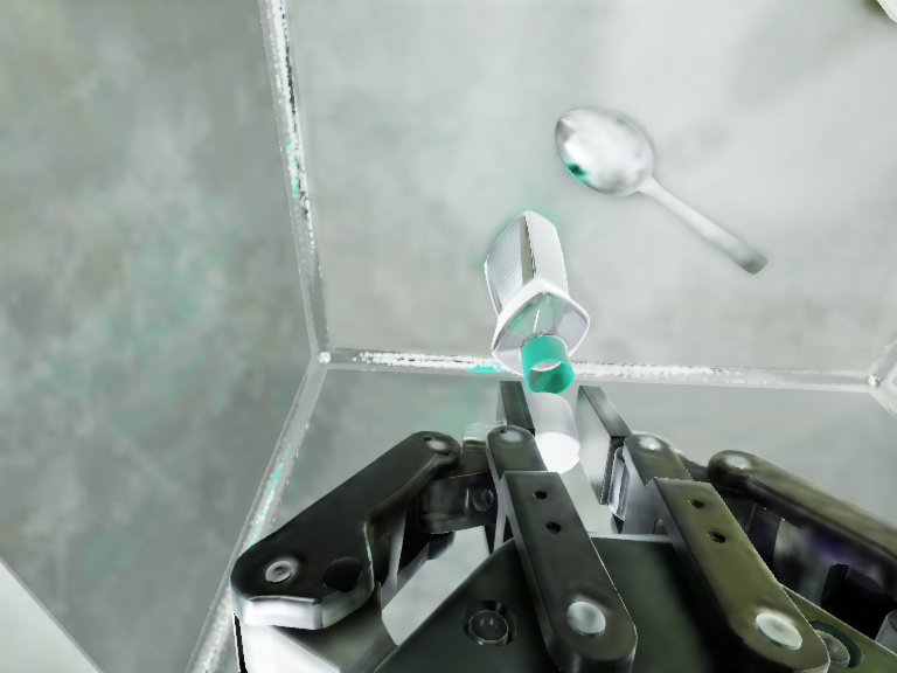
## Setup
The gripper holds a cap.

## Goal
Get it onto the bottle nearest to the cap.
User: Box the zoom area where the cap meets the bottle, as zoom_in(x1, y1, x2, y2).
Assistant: zoom_in(420, 220, 630, 430)
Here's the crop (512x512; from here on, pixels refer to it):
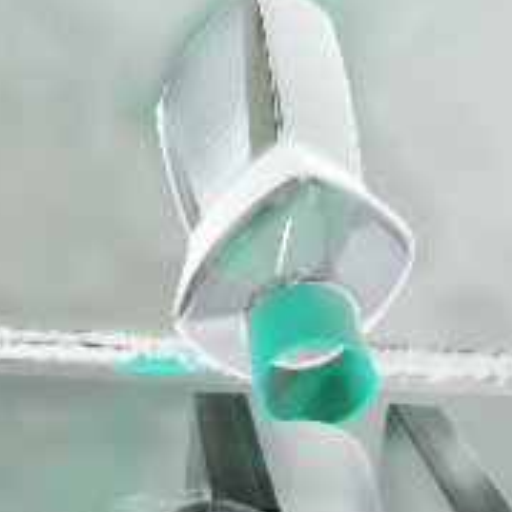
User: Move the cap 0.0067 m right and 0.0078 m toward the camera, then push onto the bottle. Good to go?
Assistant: Not yet. That move goes the wrong way. Swing the cap's back end 2° toward the camera, pivoting on its leading end. Shift the cap 0.0067 m right and 0.0078 m away from the camera. Then slide it straight on.
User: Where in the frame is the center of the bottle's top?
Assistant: [314, 386]
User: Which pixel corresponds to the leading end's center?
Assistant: [288, 477]
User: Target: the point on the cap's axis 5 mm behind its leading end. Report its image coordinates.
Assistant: [294, 502]
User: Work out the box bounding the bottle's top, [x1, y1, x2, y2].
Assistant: [254, 339, 375, 430]
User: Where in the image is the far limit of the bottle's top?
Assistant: [323, 429]
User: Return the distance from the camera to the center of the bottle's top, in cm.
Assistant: 20.6 cm
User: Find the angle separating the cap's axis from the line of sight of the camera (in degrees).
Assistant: 48°
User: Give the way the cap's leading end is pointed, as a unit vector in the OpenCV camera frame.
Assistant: [-0.01, -0.61, 0.79]
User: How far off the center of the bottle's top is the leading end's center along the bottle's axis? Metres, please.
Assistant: 0.0272 m
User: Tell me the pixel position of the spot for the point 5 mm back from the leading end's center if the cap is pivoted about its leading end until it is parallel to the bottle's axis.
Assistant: [293, 502]
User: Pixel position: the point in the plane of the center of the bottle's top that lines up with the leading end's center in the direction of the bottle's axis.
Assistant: [266, 358]
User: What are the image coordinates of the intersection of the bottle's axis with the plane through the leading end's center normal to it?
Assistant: [342, 505]
